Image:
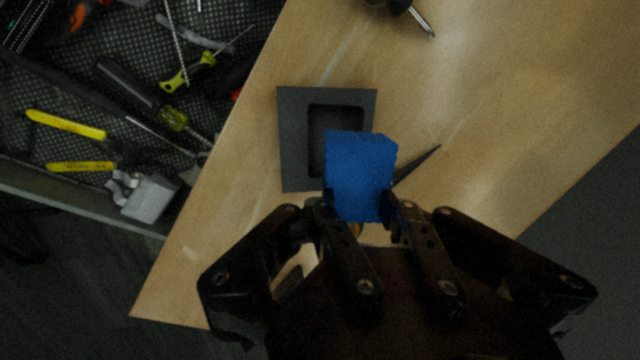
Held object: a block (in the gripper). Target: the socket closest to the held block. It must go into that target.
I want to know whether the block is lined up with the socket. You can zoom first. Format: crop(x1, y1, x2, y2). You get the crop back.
crop(260, 70, 430, 240)
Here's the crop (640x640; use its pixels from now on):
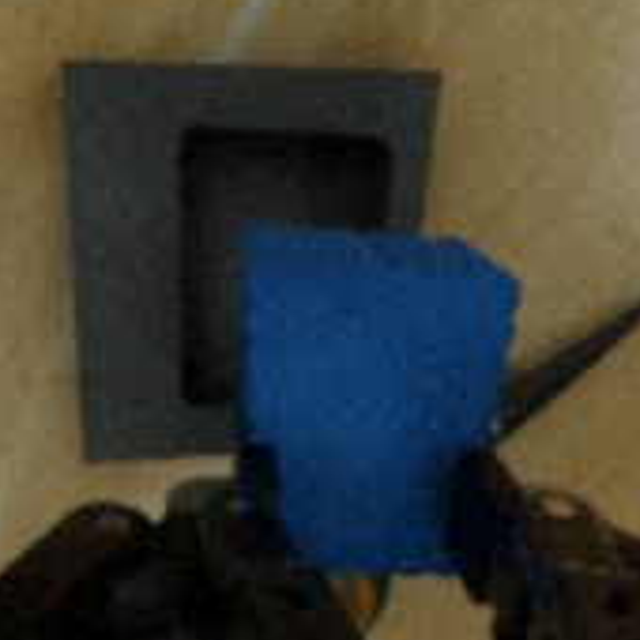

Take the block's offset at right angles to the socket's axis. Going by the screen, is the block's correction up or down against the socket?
The correction is up on the screen.

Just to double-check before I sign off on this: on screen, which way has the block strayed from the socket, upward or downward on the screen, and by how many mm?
Downward, 14.8 mm

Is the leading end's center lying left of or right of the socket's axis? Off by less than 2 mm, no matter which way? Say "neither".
right

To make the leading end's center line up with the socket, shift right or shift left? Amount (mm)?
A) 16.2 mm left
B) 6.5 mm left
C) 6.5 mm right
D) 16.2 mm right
B
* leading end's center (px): (343, 373)
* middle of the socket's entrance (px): (282, 275)
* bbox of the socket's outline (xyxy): [179, 126, 395, 408]
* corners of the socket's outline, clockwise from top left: (179, 126), (395, 129), (367, 398), (179, 408)
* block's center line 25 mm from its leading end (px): (363, 421)
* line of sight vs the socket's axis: 20°
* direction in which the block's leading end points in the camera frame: [-0.01, -0.41, 0.91]

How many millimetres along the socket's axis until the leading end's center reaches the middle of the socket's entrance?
Can't tell exactly at this size: roughly 24 to 44 mm. A closer look would settle it.
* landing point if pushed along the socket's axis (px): (305, 332)
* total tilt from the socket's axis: 10°
